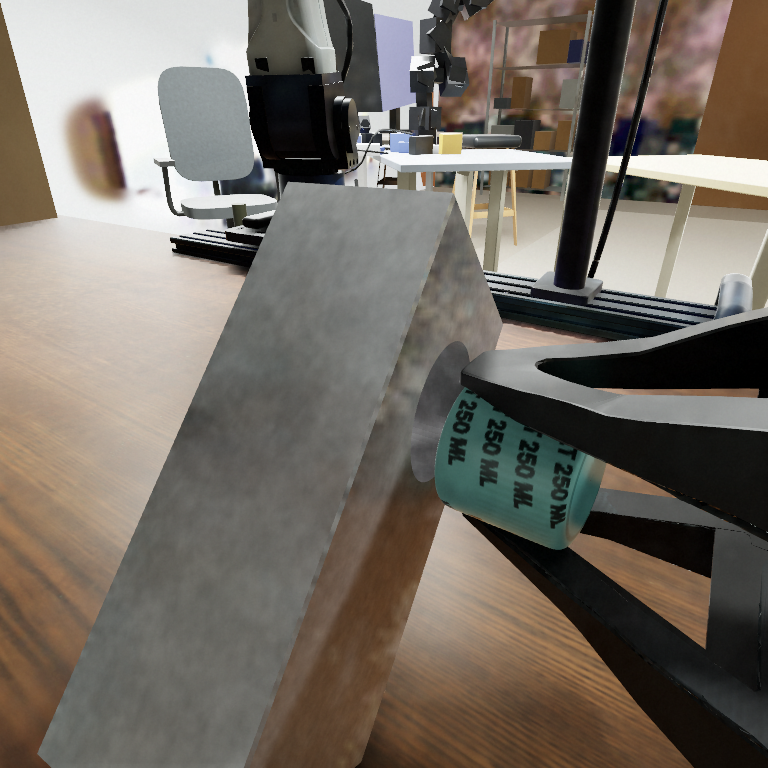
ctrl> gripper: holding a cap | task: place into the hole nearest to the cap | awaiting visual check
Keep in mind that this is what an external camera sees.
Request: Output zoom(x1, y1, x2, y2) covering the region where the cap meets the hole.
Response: zoom(360, 230, 650, 520)
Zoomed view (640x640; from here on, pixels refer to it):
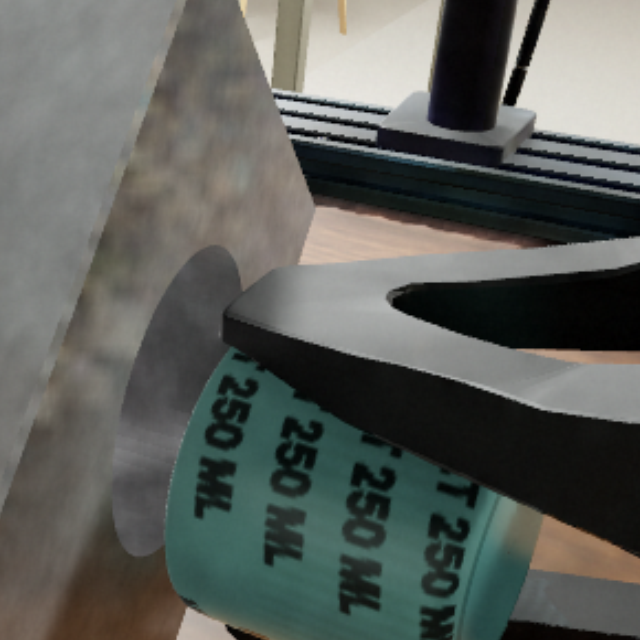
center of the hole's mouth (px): [183, 402]
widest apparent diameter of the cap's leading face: 311 px
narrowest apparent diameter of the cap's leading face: 126 px
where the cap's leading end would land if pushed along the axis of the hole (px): [185, 442]
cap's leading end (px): [239, 458]
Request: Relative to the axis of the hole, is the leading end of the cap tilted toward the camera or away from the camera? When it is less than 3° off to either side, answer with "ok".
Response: away
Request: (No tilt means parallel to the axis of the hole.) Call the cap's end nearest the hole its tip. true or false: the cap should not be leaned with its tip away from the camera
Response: true
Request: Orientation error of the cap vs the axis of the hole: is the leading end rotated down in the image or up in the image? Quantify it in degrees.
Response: 3° up
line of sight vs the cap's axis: 67°
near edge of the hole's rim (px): [127, 383]
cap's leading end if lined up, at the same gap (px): [240, 417]
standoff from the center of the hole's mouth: 6.4 mm
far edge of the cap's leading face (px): [294, 472]
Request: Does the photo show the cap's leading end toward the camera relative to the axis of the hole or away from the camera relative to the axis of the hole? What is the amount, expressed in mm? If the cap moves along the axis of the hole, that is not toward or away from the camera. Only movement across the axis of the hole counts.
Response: 4.0 mm away
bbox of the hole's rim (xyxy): [111, 246, 242, 555]
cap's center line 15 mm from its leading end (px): [372, 505]
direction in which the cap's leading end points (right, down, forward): [-0.79, -0.25, 0.56]
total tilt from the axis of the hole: 9°
